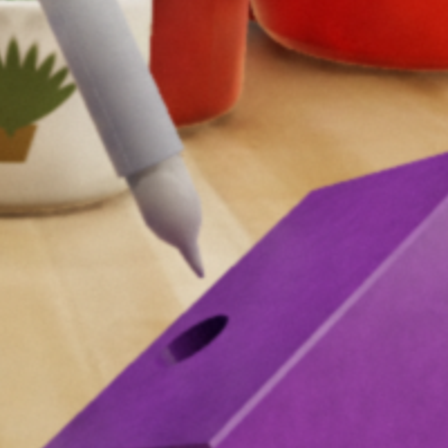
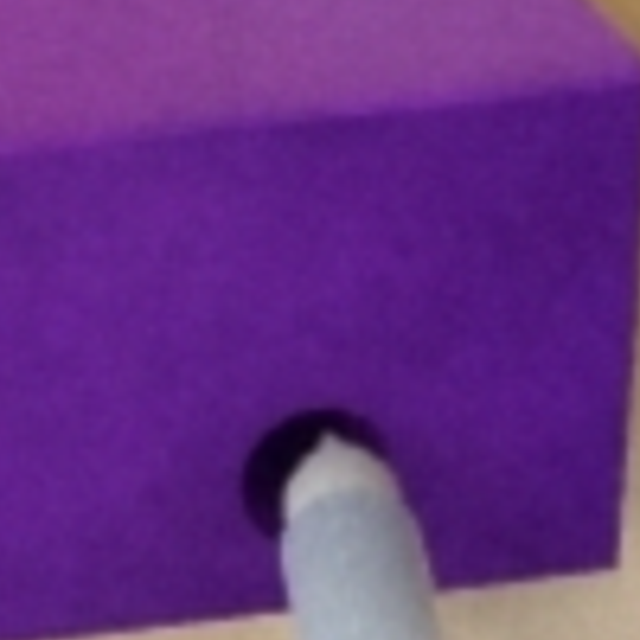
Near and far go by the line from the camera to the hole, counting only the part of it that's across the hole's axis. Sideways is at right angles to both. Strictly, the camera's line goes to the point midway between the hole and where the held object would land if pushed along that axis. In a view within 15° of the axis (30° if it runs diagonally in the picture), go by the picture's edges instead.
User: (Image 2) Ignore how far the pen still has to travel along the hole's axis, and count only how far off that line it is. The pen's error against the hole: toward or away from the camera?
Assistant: Toward

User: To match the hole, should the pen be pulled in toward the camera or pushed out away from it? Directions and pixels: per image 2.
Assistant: Pushed out

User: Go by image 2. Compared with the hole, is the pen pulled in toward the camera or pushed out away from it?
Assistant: Pulled in

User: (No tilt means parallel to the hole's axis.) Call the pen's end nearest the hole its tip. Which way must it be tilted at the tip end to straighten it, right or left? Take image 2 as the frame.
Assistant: left

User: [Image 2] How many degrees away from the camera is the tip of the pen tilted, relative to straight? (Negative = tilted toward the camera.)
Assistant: 6°
